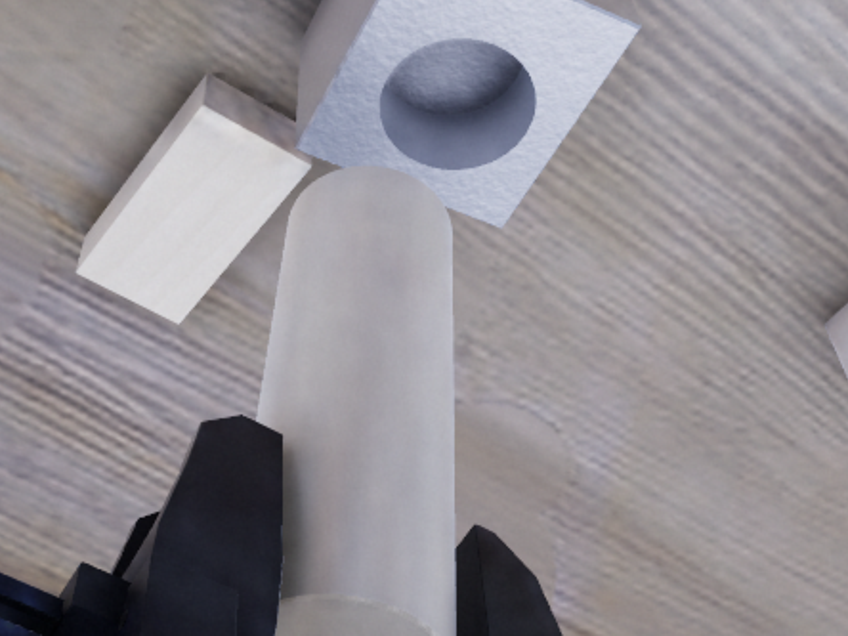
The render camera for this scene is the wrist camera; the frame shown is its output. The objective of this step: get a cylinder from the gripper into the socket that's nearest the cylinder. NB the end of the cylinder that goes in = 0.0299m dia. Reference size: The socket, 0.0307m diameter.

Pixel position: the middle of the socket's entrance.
(457, 106)

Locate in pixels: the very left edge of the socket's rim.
(379, 112)

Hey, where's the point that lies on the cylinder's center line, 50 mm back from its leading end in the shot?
(353, 434)

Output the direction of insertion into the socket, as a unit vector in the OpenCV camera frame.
[0.01, -0.59, 0.81]

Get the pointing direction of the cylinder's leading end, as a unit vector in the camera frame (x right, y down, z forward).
[0.07, -0.57, 0.82]

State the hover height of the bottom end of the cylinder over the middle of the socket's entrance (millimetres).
30.2 mm

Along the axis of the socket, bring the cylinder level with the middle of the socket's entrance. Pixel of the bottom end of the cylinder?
(367, 139)

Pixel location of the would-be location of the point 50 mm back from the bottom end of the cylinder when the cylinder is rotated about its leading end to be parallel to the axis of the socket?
(374, 439)

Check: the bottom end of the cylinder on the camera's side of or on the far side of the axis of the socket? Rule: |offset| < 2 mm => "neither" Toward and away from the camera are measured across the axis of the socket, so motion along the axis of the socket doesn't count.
Far side

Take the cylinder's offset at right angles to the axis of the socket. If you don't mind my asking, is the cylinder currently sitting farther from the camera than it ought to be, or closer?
farther

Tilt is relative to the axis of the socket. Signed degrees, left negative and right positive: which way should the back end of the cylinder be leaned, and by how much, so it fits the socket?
+4°

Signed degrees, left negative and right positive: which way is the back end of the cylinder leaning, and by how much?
-4°

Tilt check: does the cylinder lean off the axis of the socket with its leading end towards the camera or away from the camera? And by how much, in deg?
Away, 1 degree

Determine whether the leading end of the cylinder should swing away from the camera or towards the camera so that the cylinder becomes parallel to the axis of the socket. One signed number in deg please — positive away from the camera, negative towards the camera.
-1
